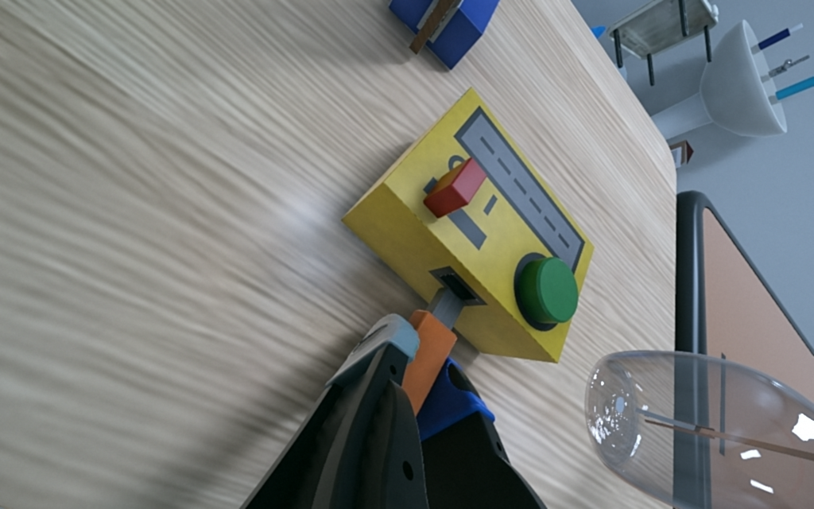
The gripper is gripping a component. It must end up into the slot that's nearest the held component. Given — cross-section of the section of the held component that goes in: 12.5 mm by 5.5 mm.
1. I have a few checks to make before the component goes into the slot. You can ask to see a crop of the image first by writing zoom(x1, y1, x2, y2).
zoom(380, 250, 520, 390)
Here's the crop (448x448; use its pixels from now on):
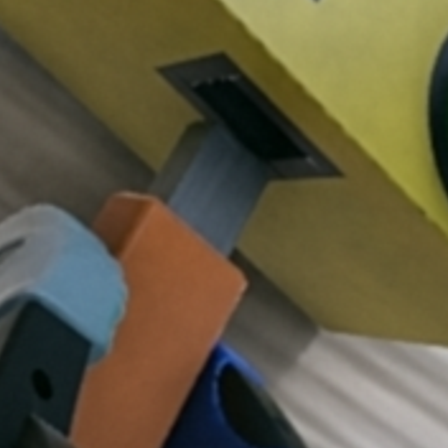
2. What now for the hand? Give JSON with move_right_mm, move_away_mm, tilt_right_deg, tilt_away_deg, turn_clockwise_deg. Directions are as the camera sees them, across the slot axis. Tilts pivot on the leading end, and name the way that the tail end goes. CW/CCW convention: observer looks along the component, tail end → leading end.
{"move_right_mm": 0.1, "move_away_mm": -6.2, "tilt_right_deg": 0, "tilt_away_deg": -6, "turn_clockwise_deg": -4}
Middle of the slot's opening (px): (247, 120)
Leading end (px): (233, 144)
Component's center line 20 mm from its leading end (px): (160, 272)
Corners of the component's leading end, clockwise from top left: (191, 115), (216, 116), (275, 172), (248, 169)
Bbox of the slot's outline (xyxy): [192, 80, 303, 158]
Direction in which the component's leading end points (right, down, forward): [0.52, -0.76, 0.38]
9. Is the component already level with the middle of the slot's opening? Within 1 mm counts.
Yes
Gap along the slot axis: 1 mm
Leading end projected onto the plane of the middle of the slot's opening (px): (236, 139)
